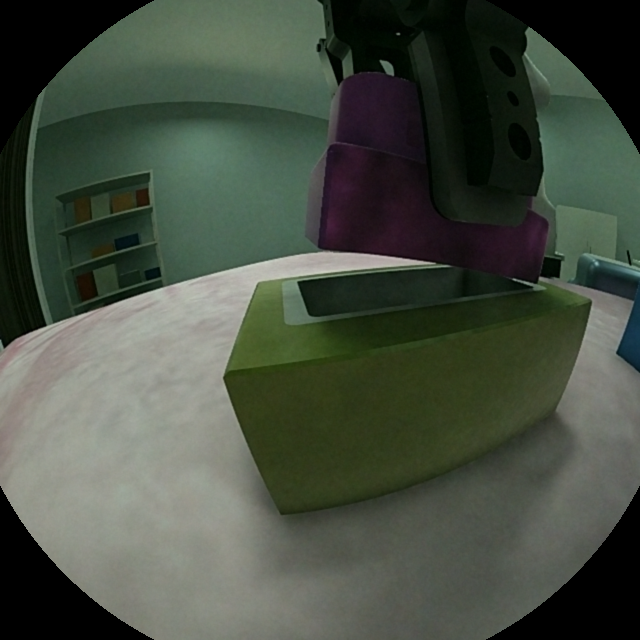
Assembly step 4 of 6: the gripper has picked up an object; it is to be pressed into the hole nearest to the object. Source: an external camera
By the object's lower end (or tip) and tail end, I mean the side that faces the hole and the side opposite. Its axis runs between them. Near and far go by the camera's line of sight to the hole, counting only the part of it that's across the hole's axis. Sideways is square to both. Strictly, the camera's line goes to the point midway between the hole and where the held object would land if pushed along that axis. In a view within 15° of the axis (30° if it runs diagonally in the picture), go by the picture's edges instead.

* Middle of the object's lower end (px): (429, 255)
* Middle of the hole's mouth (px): (420, 281)
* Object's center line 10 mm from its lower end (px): (435, 218)
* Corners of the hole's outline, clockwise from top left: (296, 280), (466, 265), (536, 287), (309, 318)
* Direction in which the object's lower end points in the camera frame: [-0.09, 0.92, 0.39]
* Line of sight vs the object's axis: 86°
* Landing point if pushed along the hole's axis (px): (429, 284)
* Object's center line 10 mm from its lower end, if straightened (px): (429, 217)
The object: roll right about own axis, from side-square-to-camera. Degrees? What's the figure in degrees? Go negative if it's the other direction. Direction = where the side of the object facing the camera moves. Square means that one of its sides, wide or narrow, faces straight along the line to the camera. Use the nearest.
34
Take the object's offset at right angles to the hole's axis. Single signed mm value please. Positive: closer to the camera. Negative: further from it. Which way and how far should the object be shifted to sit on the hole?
-3.1
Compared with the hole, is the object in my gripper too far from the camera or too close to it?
It's too close to the camera.
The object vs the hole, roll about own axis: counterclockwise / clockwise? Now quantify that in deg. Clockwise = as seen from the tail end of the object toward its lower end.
1° clockwise
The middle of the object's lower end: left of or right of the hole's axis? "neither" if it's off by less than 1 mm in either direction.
Right
